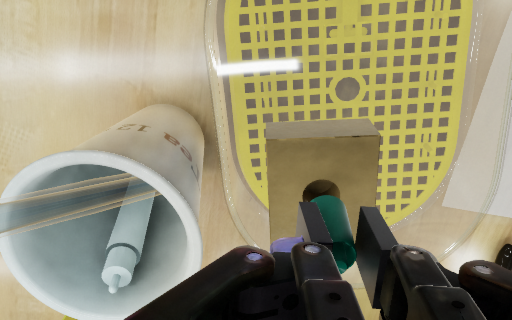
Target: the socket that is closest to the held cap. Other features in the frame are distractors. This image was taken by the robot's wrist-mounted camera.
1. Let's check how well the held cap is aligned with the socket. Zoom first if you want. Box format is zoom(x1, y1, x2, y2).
zoom(210, 130, 390, 310)
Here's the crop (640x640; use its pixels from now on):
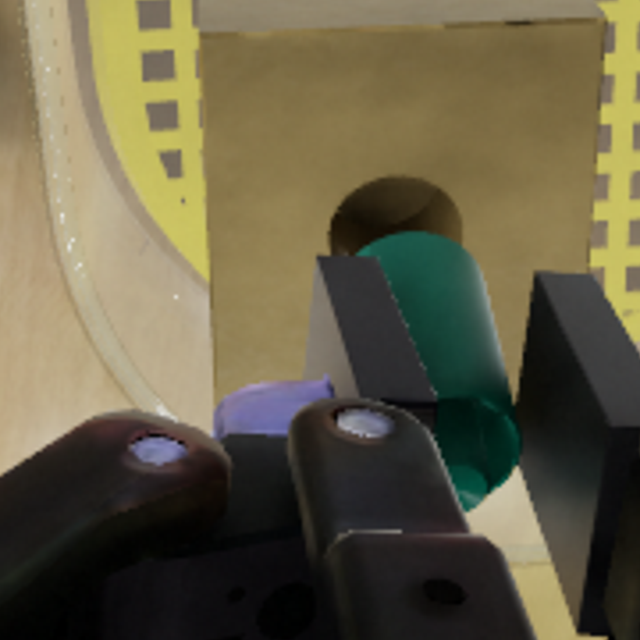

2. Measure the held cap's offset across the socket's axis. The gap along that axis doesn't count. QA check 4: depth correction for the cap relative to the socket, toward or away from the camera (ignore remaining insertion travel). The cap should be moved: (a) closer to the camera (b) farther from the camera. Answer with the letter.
b

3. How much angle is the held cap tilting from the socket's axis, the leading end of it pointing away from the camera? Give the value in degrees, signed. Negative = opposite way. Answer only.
-4
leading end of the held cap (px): [410, 294]
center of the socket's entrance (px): [395, 236]
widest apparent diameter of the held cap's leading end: 149 px
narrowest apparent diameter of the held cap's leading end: 121 px
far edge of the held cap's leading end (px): [424, 352]
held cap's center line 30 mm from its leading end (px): [446, 451]
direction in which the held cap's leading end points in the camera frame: [0.02, -0.46, 0.89]
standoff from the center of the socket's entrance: 28.4 mm
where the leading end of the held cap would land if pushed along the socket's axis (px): [384, 193]
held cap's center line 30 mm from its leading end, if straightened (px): [446, 436]
